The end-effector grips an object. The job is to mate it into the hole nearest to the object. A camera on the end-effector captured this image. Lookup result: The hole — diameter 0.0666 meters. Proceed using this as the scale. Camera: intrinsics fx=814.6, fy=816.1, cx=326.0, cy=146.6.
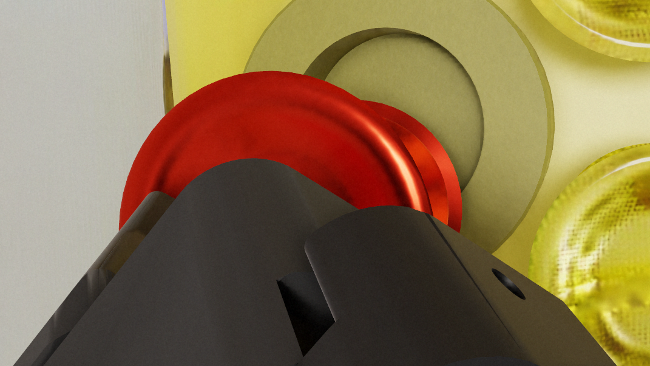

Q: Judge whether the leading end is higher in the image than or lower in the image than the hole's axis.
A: lower
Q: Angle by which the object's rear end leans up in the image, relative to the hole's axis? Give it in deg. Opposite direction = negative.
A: 2
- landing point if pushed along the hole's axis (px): (377, 196)
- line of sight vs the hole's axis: 14°
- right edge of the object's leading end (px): (462, 210)
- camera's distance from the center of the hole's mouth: 27.2 cm
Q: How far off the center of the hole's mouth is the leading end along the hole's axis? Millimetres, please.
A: Unclear from nearly end-on: about 19 to 48 mm. A side view would settle it.
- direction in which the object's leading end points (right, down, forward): [0.29, -0.03, 0.96]
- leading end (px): (356, 206)
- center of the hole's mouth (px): (382, 128)
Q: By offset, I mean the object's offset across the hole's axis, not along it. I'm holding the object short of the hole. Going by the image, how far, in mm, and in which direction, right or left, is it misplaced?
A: 1.8 mm, left
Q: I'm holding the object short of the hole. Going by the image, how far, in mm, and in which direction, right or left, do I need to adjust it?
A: 1.8 mm, right
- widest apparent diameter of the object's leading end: 212 px
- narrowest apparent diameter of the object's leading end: 202 px
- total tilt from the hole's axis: 2°
